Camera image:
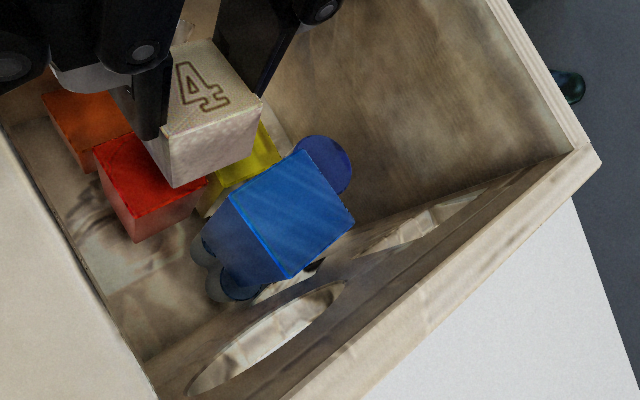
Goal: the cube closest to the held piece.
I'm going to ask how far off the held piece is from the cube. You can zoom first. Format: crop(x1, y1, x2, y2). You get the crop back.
crop(0, 0, 320, 320)
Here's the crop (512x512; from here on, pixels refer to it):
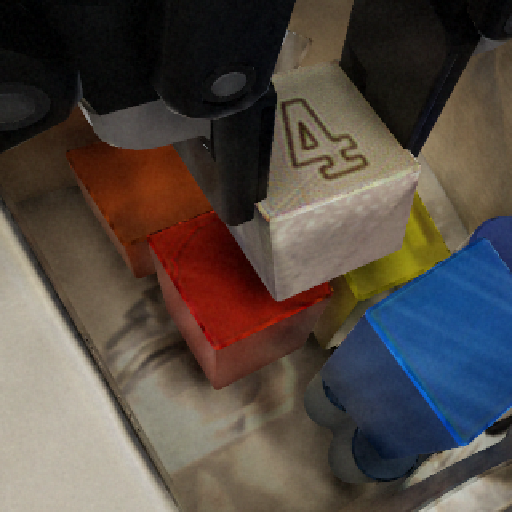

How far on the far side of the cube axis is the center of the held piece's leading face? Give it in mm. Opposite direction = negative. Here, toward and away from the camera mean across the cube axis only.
7.9

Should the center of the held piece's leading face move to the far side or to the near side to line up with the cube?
near side

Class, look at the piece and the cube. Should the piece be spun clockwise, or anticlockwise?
anticlockwise

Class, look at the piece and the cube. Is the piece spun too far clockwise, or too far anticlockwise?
clockwise

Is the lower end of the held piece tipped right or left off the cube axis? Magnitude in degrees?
right, 9°

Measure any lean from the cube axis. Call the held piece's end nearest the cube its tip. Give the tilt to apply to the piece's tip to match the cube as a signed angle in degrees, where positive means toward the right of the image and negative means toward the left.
-9°

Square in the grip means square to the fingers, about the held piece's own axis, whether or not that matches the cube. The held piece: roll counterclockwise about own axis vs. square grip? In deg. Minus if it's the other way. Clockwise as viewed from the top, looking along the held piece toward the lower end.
-1

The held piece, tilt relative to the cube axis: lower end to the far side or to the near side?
near side
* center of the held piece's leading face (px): (307, 223)
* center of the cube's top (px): (245, 265)
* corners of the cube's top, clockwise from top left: (142, 234), (273, 187), (337, 293), (214, 352)
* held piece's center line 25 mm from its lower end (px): (307, 140)
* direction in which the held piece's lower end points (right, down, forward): [-0.29, 0.45, 0.84]
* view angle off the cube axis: 20°
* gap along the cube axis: 12.2 mm
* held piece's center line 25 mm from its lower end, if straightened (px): (325, 167)
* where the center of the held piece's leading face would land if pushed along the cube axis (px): (300, 244)
